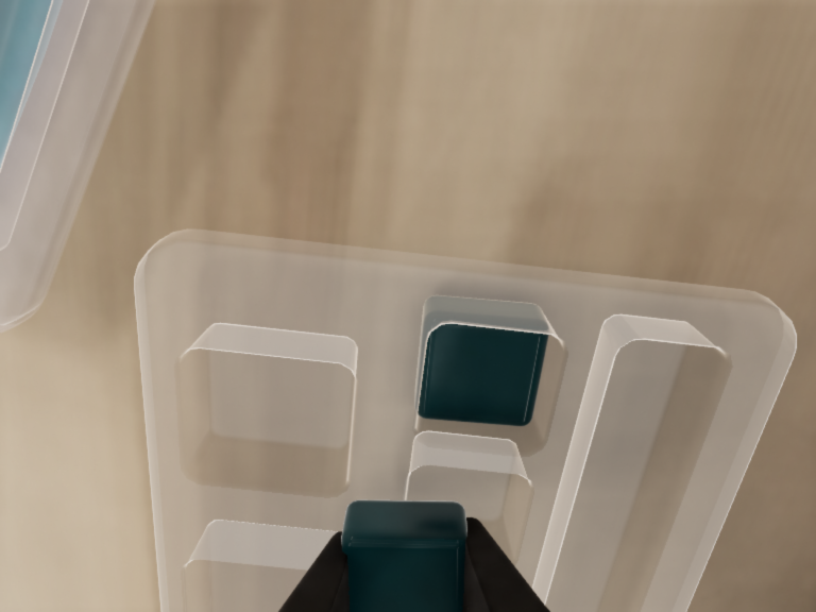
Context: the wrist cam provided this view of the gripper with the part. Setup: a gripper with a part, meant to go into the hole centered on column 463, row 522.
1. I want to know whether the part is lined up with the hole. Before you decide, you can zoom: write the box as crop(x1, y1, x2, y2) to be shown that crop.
crop(210, 182, 640, 612)
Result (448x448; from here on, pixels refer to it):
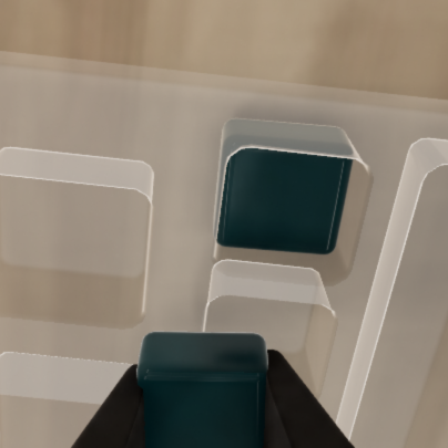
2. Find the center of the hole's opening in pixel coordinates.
(264, 354)
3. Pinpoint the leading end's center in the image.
(204, 373)
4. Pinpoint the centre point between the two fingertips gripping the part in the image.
(204, 384)
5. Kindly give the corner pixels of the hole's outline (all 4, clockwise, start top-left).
(207, 294), (340, 308), (315, 409), (193, 396)
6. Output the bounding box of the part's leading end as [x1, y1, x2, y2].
[142, 326, 265, 417]
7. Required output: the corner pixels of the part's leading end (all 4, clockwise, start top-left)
(142, 326), (265, 327), (262, 417), (148, 416)
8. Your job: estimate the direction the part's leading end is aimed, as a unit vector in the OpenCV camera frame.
[0.03, -0.40, 0.92]
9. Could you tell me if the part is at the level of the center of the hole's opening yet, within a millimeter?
No
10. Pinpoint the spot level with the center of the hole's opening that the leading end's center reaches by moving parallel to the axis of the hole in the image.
(205, 360)
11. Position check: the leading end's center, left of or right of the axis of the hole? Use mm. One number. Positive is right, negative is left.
-10.3
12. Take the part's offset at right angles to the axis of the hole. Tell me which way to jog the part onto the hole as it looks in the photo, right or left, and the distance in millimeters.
Right, 10.3 millimeters
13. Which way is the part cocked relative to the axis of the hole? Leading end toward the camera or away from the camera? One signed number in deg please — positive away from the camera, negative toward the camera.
+0.7
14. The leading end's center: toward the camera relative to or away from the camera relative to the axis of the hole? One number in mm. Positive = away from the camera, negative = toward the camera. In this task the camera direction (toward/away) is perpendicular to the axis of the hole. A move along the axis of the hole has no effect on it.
+1.3
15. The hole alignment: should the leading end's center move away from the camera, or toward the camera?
Toward
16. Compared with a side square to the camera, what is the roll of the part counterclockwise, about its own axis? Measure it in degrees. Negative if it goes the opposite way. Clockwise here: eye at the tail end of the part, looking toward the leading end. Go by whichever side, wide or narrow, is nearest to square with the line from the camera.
+2.4
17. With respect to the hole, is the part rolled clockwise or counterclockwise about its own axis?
Counterclockwise
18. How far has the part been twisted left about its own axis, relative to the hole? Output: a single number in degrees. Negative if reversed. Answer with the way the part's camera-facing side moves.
+7.0
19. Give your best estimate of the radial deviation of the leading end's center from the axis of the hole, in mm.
10.4 mm
